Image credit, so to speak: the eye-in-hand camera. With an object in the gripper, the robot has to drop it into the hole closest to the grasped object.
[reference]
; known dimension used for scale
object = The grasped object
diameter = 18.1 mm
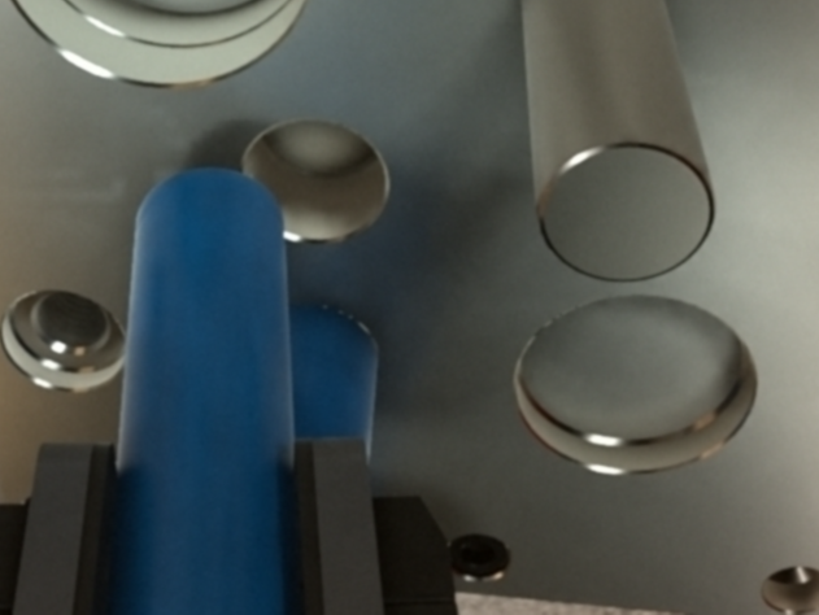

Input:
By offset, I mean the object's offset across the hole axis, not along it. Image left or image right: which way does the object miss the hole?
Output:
Image left
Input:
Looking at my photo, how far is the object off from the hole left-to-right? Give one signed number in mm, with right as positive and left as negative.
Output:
-11.5 mm
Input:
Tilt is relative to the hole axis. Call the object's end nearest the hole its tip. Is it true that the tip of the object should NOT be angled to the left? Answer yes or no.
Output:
yes
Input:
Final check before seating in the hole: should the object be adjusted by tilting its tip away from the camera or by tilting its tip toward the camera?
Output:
It should be adjusted by tilting its tip 5° away from the camera.
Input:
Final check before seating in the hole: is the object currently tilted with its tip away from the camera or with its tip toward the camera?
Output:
It is tilted with its tip 5° toward the camera.
